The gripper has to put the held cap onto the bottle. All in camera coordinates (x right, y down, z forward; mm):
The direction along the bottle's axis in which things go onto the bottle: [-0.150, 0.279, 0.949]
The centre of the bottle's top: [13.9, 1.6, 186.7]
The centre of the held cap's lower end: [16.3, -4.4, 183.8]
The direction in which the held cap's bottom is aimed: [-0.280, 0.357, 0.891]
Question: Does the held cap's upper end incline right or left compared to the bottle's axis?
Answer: Right

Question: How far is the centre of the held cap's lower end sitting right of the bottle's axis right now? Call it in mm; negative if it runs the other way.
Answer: 2

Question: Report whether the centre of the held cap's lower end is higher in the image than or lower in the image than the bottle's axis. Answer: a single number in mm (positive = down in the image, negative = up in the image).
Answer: -5

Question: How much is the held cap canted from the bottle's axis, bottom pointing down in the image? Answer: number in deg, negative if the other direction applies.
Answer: 5
